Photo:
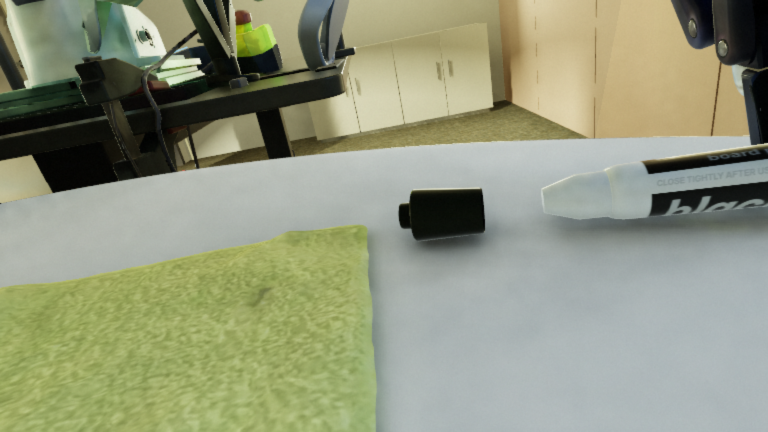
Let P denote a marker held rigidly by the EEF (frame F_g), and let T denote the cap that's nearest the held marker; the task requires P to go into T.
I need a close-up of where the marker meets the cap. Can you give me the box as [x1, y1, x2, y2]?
[400, 70, 690, 360]
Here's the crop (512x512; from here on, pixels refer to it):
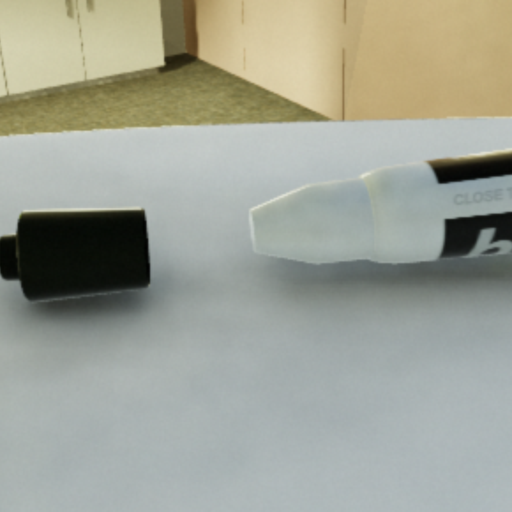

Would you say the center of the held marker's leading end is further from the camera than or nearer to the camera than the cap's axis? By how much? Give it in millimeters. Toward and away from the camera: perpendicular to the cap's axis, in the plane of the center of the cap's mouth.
Hard to tell from this view: somewhere between 10.0 mm nearer and 15.0 mm further. I'd look again from closer, or from another side.

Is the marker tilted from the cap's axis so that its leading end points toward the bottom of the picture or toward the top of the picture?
Down

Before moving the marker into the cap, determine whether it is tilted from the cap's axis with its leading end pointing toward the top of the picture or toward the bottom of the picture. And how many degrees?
2° down
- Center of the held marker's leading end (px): (252, 231)
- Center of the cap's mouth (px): (145, 247)
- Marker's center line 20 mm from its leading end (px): (372, 217)
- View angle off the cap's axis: 87°
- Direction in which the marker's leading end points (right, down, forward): [-0.95, 0.11, 0.29]
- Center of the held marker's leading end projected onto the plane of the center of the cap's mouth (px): (145, 239)
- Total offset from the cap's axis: 3.4 mm
